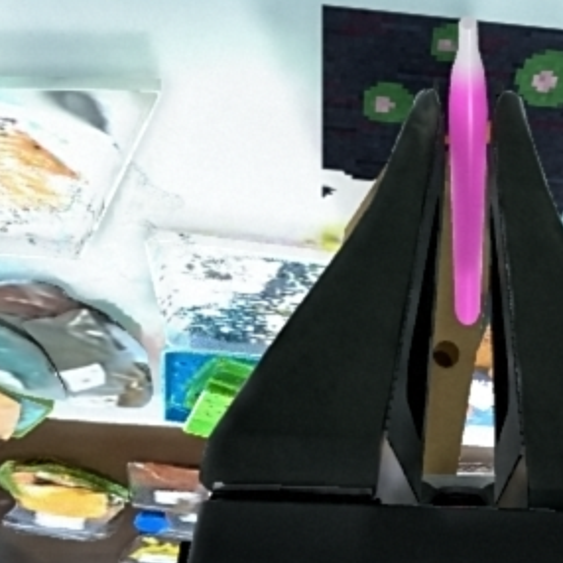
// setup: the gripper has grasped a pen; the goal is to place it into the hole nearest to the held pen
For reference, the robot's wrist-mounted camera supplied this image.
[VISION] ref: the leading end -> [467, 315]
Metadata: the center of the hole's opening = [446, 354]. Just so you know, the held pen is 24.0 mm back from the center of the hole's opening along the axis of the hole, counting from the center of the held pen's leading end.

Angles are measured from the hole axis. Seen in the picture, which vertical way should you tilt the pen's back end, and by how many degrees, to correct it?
Down, 7.7°
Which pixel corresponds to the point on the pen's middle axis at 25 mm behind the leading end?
[467, 279]
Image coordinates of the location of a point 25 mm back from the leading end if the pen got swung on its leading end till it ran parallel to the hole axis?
[483, 291]
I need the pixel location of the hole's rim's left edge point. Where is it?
[432, 353]
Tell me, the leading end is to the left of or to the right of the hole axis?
Right
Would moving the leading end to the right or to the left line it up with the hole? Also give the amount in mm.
2.8 mm left
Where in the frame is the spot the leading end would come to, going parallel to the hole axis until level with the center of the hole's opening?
[455, 333]
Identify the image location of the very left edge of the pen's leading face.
[456, 315]
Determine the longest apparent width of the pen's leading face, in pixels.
22
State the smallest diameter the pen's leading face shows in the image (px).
20
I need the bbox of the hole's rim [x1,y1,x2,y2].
[432, 340, 459, 367]
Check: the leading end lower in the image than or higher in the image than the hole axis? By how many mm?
6.8 mm higher
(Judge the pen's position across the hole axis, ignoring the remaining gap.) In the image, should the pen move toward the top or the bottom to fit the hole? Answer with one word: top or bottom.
bottom
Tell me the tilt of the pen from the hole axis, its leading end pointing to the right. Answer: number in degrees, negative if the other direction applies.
9.8
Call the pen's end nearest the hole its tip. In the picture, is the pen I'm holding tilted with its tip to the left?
No
